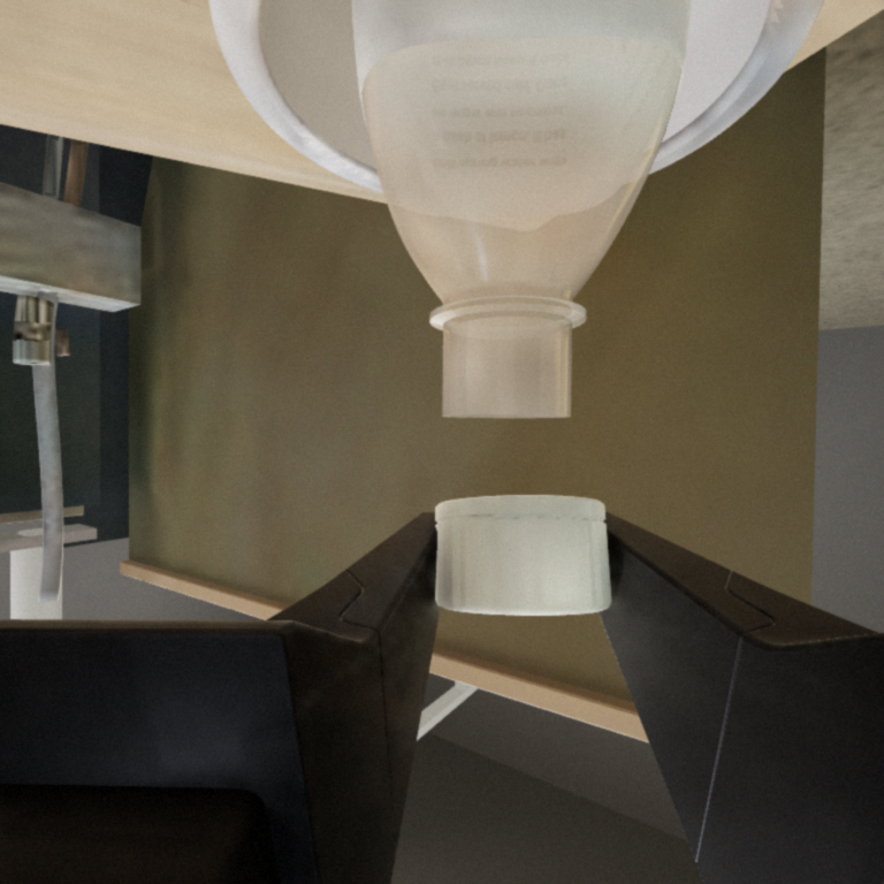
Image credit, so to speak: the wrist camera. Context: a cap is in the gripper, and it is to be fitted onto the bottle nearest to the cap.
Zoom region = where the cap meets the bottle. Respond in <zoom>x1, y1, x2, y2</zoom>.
<zoom>400, 350, 710, 660</zoom>
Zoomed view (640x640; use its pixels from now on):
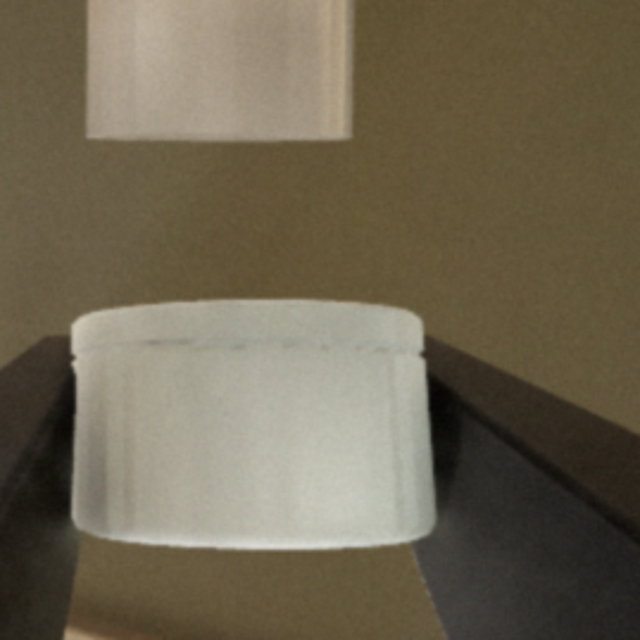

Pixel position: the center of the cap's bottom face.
(242, 321)

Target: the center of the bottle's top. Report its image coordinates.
(217, 138)

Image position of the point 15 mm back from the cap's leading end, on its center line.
(247, 485)

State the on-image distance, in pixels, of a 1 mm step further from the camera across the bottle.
0.4

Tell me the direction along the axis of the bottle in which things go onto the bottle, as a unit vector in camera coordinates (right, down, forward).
[0.01, -1.00, -0.02]

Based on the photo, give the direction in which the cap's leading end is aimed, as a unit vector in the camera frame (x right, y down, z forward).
[0.00, -0.97, 0.23]

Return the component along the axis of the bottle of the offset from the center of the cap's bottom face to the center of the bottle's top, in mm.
17 mm

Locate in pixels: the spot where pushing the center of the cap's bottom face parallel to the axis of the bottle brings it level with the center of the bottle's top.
(244, 138)

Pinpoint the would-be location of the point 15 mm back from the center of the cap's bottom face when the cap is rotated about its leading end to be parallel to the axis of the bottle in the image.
(240, 478)

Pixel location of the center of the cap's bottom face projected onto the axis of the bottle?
(214, 320)

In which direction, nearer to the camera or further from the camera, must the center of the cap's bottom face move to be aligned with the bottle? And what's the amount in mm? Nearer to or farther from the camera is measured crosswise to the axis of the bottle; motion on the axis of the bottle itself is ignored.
Unclear from this view: probably between 23 mm nearer and 4 mm further. A closer look or another angle would help.

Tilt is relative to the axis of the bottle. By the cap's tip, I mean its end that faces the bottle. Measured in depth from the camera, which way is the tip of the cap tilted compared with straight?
Away from the camera

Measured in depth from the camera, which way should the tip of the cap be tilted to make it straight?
Toward the camera

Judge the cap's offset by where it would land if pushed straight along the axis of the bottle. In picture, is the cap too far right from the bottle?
Yes
